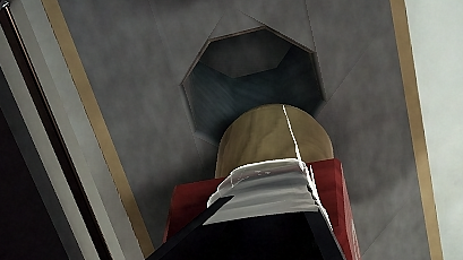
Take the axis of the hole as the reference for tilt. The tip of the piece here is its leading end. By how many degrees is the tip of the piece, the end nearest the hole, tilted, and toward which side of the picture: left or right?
7° to the right
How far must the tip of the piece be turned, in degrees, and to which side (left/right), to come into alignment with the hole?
7 degrees, left
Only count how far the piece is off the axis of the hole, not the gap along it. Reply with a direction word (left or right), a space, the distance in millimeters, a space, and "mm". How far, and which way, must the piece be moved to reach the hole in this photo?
left 2.8 mm
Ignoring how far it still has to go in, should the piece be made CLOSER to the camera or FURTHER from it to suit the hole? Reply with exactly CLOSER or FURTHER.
CLOSER
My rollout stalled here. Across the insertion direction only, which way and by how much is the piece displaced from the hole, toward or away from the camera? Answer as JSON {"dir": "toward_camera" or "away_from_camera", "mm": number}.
{"dir": "away_from_camera", "mm": 12.1}
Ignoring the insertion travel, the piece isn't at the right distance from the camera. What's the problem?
It's too far from the camera.
